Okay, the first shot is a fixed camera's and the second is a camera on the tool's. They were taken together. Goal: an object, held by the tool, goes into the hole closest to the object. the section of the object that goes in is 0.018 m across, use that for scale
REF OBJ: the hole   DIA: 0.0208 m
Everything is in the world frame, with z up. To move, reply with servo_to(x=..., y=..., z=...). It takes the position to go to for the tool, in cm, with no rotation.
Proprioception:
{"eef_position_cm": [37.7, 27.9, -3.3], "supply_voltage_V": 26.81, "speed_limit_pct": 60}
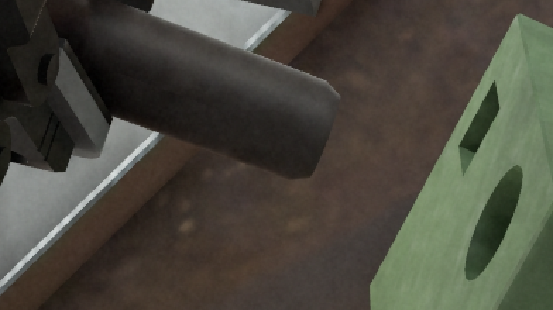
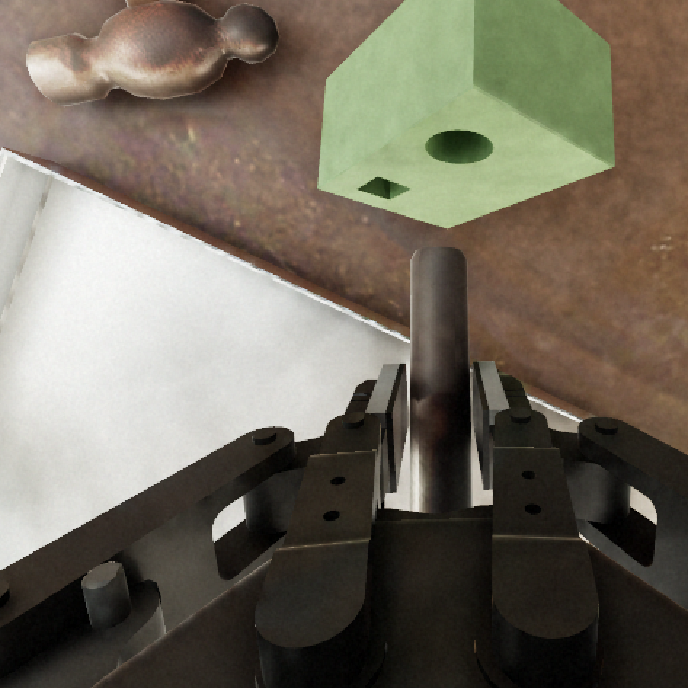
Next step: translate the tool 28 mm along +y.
servo_to(x=37.7, y=30.7, z=-3.3)
